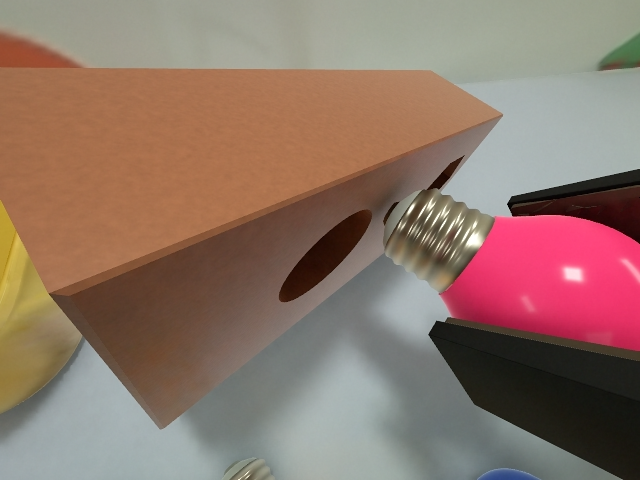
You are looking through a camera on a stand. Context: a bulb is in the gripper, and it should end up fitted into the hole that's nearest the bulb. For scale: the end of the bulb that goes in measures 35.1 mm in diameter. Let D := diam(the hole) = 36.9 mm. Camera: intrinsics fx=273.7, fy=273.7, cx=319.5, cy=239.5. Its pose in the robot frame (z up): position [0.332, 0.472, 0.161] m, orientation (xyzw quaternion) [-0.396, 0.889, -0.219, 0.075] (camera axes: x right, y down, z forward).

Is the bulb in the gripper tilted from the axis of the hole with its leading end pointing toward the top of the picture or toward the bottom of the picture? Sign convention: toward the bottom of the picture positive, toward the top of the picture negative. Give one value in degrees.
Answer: 10

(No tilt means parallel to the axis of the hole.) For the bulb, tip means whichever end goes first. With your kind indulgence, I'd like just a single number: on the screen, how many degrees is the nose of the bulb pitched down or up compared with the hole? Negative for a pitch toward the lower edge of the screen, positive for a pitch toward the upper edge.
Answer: -10°

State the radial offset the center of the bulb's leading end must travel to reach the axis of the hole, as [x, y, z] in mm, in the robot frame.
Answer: [0.0, 23.0, -4.2]

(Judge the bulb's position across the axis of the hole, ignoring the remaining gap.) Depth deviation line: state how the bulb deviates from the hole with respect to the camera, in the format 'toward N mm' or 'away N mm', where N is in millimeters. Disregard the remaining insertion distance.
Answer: away 7 mm

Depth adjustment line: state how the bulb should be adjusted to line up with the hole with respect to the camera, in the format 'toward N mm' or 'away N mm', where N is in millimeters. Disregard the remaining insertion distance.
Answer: toward 7 mm

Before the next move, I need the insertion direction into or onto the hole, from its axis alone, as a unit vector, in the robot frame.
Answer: [1.00, 0.00, 0.00]

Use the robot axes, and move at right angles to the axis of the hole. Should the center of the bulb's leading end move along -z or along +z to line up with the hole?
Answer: -z
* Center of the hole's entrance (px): [328, 258]
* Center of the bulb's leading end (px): [387, 211]
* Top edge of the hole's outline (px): [371, 211]
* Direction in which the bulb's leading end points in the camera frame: [-0.78, -0.53, 0.32]
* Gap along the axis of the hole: 2 mm
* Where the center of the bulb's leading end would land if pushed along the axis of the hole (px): [382, 207]
